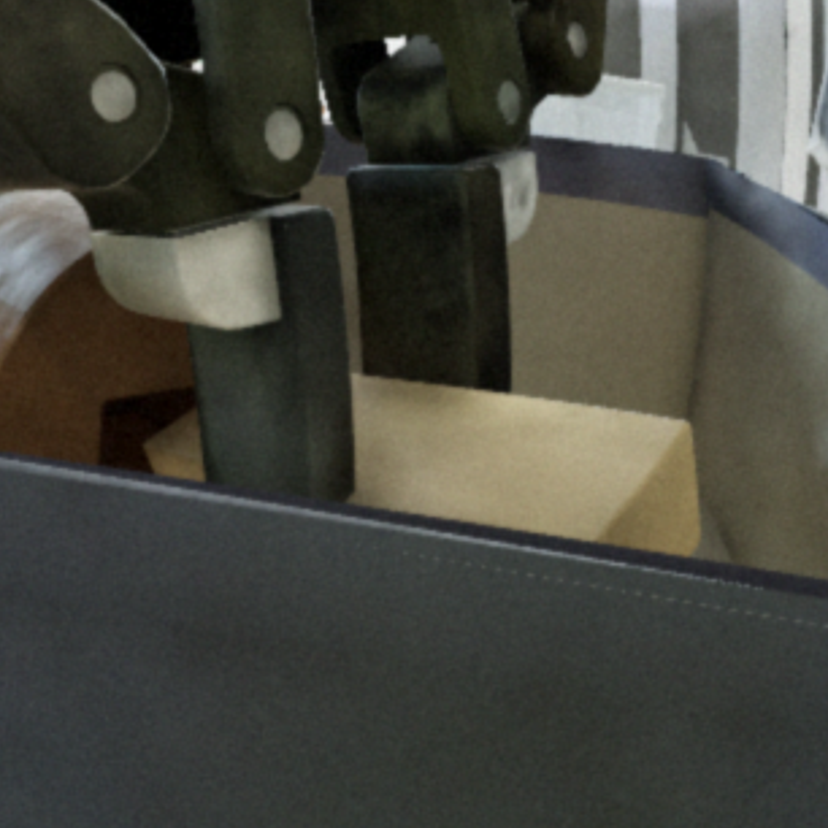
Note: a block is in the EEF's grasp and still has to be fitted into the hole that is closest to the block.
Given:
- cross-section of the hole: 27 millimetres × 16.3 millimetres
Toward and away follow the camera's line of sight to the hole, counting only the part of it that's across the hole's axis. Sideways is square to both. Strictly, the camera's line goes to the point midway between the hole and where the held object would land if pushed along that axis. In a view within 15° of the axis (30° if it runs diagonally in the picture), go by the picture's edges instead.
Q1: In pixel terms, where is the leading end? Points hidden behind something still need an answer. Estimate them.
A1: [218, 441]
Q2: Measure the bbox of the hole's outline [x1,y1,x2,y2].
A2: [96, 378, 239, 498]
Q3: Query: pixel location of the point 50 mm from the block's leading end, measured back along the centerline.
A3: [455, 502]
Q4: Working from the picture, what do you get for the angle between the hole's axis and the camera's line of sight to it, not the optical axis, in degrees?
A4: 42.0°
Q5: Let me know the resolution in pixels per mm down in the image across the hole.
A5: 6.2
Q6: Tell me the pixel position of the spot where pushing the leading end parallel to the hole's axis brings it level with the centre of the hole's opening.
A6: [196, 428]
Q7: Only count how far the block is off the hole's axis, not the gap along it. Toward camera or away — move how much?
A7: 4.1 mm toward the camera.
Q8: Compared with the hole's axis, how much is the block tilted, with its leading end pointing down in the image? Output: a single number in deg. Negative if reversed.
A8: 9.8
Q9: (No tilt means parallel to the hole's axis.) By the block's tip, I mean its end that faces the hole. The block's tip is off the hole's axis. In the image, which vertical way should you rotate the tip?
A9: Up
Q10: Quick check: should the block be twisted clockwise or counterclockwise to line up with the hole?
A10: clockwise
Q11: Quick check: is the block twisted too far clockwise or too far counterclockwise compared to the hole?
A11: counterclockwise
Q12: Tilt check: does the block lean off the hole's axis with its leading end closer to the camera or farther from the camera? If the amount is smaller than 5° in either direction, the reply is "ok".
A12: Farther
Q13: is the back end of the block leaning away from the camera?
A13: no
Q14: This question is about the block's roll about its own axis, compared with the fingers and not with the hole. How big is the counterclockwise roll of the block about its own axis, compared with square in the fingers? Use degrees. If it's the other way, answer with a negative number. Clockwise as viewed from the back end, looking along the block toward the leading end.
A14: 14.1
